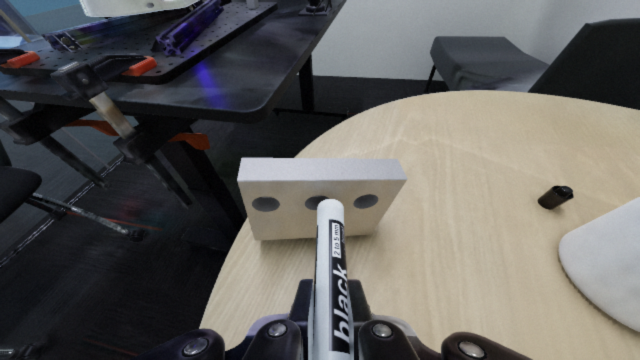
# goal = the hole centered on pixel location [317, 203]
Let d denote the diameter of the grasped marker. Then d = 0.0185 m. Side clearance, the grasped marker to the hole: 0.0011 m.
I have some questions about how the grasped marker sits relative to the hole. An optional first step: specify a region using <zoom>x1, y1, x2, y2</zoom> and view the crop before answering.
<zoom>240, 150, 430, 340</zoom>
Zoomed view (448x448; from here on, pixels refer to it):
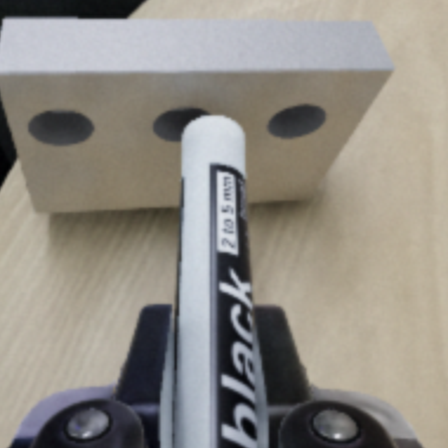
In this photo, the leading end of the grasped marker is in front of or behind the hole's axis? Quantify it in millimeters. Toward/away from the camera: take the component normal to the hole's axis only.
11 mm in front
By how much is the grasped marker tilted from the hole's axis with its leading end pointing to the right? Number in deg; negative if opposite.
+7.1
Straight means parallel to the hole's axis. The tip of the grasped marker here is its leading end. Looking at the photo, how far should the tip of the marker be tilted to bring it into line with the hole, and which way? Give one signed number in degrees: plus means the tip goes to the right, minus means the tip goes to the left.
-7.1°
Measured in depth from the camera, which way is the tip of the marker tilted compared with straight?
Away from the camera
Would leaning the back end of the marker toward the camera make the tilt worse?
Yes
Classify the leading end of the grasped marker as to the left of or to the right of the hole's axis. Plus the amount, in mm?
9 mm right
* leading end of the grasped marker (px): (213, 136)
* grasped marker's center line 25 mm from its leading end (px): (213, 206)
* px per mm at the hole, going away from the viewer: 1.7
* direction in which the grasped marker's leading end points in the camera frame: [0.04, -0.63, 0.78]
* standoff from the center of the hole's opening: 13 mm
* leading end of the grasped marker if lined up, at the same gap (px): (187, 158)
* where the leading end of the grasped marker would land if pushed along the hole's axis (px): (207, 102)
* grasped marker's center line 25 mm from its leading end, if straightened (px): (226, 215)
